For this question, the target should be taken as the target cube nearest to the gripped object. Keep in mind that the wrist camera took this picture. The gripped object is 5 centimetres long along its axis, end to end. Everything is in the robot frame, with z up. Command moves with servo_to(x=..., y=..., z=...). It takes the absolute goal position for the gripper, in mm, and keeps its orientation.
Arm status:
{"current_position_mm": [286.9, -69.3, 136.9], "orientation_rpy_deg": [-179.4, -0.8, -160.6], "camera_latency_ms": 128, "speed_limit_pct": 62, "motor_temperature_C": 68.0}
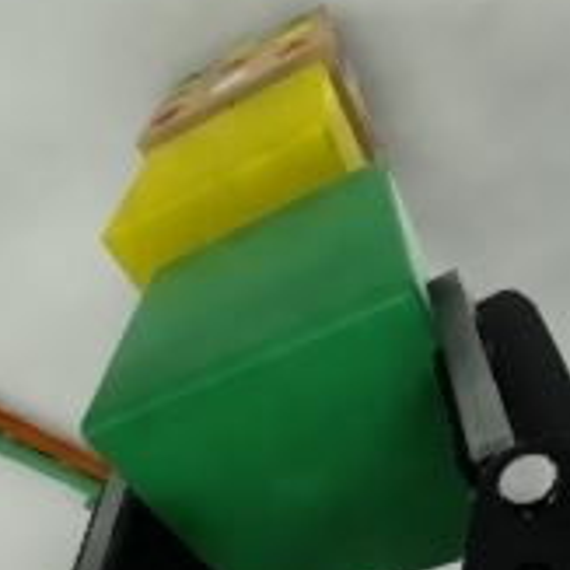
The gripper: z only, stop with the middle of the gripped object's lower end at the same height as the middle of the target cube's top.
servo_to(x=286.9, y=-69.3, z=132.1)

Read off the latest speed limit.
62%

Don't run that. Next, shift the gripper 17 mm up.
servo_to(x=286.9, y=-69.3, z=153.9)
